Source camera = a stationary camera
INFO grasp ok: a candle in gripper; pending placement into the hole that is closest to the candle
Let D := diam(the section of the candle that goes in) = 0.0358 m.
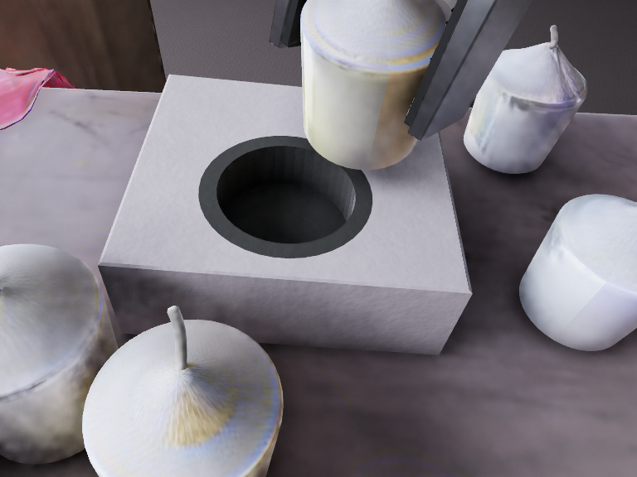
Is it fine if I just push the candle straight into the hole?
No. Swing the candle's rear end 2° to the right and 9° away from the viewer, pivoting on its bottom. Shift the candle 19.1 mm to the left and 20.3 mm toward the viewer. Then push it straight in.
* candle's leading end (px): x=360, y=129
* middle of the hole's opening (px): x=286, y=190
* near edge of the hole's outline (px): x=276, y=242
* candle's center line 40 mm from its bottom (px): x=378, y=10
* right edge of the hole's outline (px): x=355, y=200
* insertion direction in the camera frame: [-0.09, 0.65, 0.75]
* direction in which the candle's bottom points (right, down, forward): [-0.04, 0.53, 0.85]
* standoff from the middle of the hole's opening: 9.5 mm
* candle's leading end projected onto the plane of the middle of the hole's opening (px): x=356, y=154
